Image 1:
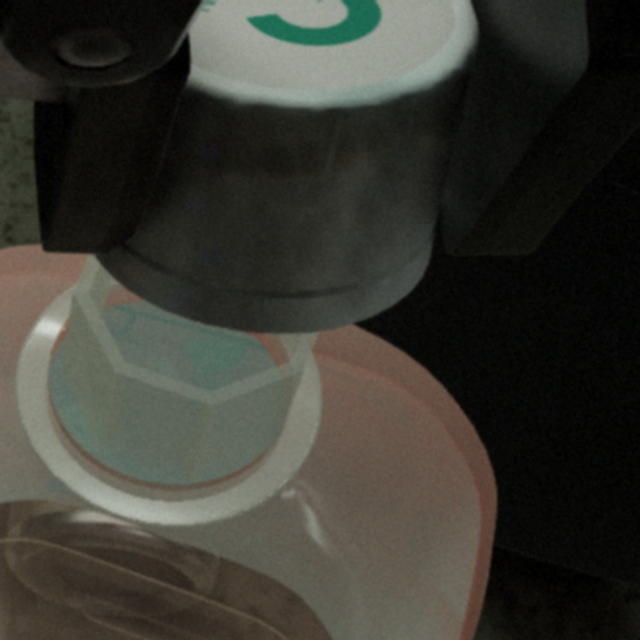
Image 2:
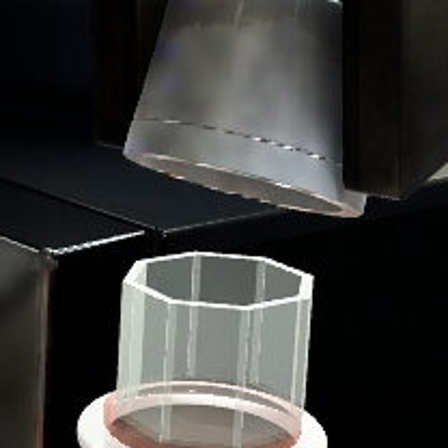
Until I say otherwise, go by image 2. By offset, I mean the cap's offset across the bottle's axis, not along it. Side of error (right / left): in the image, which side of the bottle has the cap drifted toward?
Right
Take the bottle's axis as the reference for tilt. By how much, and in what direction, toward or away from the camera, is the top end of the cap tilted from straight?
18° away from the camera
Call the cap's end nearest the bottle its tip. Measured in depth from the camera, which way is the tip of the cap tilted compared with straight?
Toward the camera
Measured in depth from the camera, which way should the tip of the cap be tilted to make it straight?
Away from the camera
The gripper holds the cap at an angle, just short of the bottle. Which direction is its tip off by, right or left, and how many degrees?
Left, 11 degrees
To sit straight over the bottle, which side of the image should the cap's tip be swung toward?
Right
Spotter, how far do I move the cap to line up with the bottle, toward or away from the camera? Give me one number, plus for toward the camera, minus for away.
-2.3 mm
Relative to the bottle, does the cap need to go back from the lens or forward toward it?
Back from the lens, 2.3 mm.
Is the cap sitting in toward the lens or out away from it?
in
